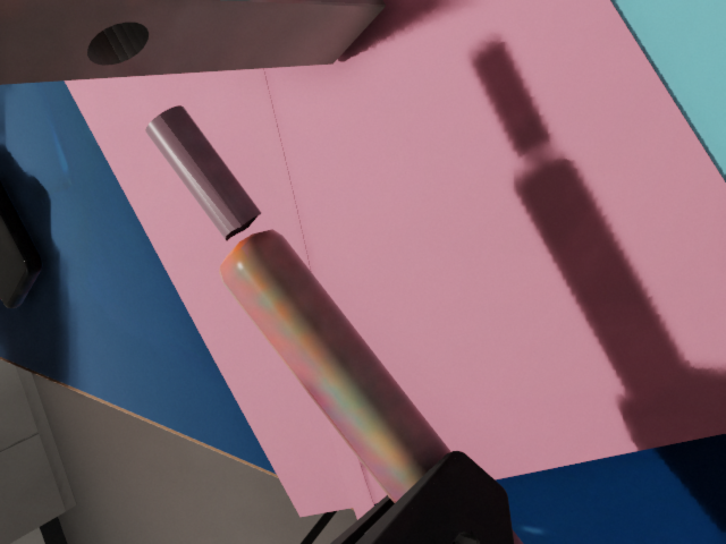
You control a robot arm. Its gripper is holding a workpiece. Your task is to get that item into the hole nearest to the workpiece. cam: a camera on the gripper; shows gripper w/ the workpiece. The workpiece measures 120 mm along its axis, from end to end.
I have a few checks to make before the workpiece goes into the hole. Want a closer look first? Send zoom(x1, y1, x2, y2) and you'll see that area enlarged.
zoom(0, 0, 340, 340)
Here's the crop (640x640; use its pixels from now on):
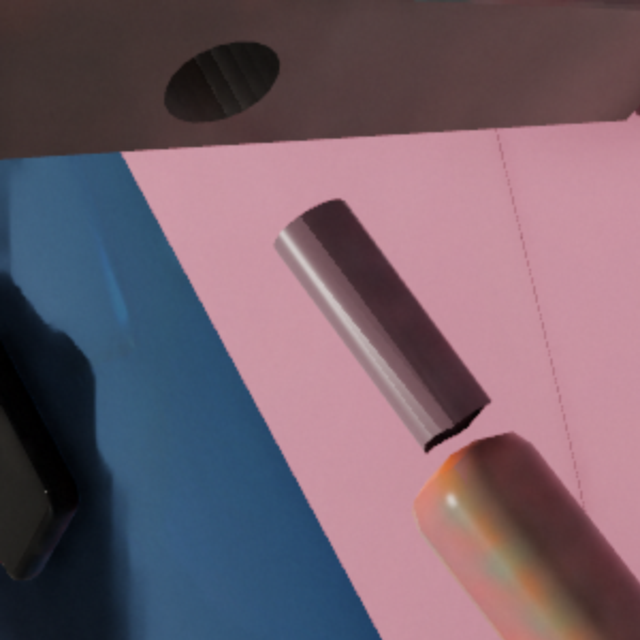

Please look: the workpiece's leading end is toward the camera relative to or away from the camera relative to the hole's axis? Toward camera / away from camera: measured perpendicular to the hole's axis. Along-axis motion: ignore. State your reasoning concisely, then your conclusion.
Leading end at [309, 224], hole at [223, 83]
Gap along the axis ≈ 13.5 mm
Pushed straight in, it lands at [249, 115]
Its miss has a component of 40.4 px away from the camera
Scale that way ≈ 5.49 px/mm
Offset = 40.4 / 5.49 = 7.4 mm
Final answer: away

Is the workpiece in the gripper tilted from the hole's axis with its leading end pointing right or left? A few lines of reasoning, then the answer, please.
Leading end at [309, 224]
30 mm back along its center line: [486, 453]
If it were straight, that would be at [447, 473]
The difference has a component of 43.9 px right
At about 9.82 px/mm, that's 43.9 / 9.82 = 4.5 mm
Its rear end leans asin(4.5 / 30) = 9° that way, so its leading end points left
Final answer: left

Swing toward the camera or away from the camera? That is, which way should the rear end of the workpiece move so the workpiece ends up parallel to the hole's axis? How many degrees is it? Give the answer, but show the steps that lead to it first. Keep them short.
If it were straight, the workpiece would be seen about 65° from end-on
It's seen about 70° from end-on
Its rear end leans 70 - 65 = 5° away from the camera, so its leading end points toward the camera
Final answer: toward, 5°

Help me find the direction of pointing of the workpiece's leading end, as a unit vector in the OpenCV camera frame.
[-0.61, -0.79, -0.01]
